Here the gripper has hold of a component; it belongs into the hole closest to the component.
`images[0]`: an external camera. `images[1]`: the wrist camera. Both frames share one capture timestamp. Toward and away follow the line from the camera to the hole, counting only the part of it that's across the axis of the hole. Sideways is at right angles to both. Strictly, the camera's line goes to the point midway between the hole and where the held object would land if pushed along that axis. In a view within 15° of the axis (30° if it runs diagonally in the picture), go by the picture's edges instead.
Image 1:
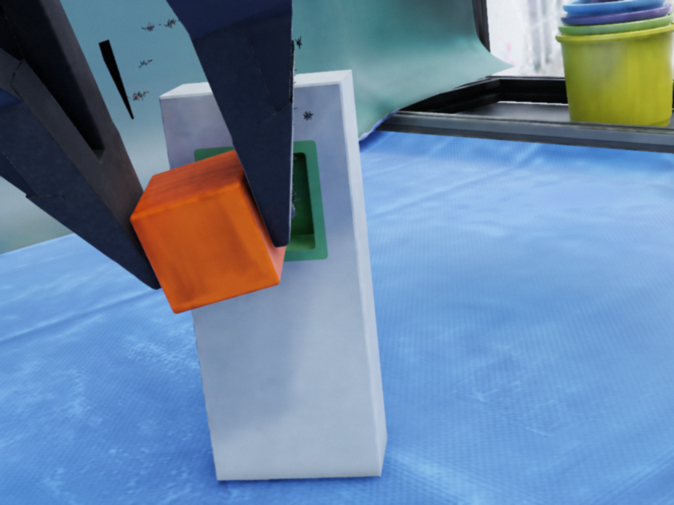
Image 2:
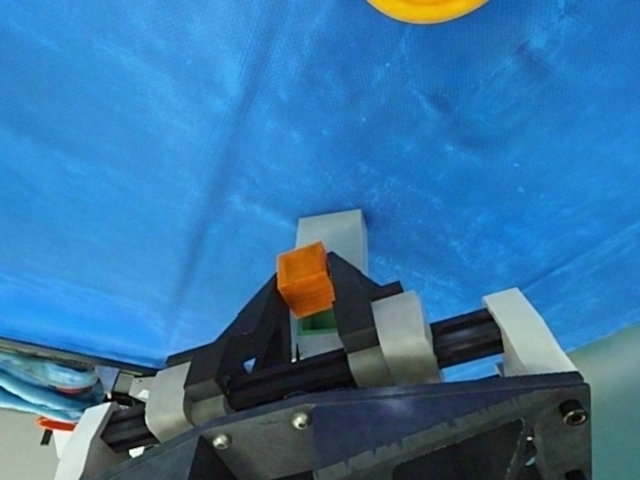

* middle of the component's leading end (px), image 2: (316, 294)
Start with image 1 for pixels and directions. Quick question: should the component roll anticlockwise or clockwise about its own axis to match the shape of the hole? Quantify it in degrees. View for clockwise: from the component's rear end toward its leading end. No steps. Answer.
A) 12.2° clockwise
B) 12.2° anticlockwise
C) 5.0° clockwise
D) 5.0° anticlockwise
A
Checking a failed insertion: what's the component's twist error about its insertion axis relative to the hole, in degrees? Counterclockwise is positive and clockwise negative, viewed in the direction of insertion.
12.2°
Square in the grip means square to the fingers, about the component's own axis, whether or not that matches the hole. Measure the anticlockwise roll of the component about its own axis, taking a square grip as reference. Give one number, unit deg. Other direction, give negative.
1.1
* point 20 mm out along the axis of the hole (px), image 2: (315, 291)
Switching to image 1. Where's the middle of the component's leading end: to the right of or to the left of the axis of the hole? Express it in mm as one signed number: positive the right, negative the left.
-4
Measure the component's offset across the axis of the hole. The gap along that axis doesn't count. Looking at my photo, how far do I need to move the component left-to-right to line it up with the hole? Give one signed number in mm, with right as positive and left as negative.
+4 mm
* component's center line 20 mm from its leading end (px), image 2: (303, 269)
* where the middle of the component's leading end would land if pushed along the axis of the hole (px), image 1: (245, 180)
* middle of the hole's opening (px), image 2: (324, 309)
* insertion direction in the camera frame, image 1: [0.13, -0.29, 0.95]
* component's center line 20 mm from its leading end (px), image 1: (208, 242)
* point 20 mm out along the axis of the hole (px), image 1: (245, 225)
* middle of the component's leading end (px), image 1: (220, 206)
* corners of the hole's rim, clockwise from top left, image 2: (305, 293), (346, 289), (345, 327), (301, 331)
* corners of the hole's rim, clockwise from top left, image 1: (206, 159), (305, 152), (316, 249), (219, 254)
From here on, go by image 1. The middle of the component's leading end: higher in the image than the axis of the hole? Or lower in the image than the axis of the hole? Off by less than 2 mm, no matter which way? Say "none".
higher
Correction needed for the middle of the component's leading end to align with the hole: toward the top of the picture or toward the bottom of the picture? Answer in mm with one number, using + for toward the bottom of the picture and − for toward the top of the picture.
6
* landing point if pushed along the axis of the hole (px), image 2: (329, 319)
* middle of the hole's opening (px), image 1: (261, 204)
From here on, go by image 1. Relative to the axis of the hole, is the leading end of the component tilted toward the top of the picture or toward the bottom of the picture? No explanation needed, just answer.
up
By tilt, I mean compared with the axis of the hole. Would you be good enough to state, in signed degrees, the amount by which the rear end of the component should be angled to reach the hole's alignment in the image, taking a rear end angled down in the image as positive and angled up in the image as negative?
-8.8°
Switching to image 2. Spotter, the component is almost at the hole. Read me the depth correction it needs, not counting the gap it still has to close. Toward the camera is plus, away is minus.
-8 mm
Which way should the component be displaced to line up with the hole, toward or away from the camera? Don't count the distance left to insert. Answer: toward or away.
away
